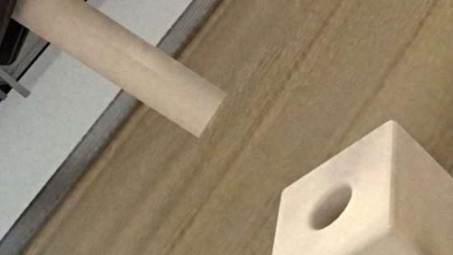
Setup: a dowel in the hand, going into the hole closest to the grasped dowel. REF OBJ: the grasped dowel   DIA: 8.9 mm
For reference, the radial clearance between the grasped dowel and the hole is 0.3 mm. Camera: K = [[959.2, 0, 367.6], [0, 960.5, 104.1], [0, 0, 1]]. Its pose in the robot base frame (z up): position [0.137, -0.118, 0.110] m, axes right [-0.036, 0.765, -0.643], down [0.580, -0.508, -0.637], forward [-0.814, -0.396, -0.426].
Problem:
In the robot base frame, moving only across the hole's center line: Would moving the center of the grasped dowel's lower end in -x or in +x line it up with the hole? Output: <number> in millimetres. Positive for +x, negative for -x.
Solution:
0
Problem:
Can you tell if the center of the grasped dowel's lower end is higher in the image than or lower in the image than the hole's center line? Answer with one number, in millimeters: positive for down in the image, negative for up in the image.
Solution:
2
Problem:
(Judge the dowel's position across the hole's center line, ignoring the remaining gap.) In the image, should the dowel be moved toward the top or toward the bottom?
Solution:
Top
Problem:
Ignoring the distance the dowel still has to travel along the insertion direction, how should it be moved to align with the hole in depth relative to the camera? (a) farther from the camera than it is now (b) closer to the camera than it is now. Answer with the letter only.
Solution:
b
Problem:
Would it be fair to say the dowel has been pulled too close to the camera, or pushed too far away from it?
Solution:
pushed
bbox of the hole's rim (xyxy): [307, 182, 350, 228]
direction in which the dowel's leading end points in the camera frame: [0.83, 0.55, 0.09]
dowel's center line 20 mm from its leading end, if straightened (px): (126, 38)
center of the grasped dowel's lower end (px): (215, 117)
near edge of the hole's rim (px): (338, 213)
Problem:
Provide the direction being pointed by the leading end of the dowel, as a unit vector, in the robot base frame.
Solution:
[0.21, 0.32, -0.92]
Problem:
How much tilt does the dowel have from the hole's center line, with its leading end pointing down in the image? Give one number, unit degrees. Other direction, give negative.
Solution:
-9
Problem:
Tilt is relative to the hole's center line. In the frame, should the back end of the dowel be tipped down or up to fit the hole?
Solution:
up
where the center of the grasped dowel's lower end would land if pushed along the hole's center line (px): (320, 210)
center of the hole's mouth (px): (328, 204)
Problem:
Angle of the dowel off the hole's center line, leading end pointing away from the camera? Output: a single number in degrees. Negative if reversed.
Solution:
-21
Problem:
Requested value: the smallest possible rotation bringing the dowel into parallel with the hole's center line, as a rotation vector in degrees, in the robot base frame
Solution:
[-19, 12, 0]
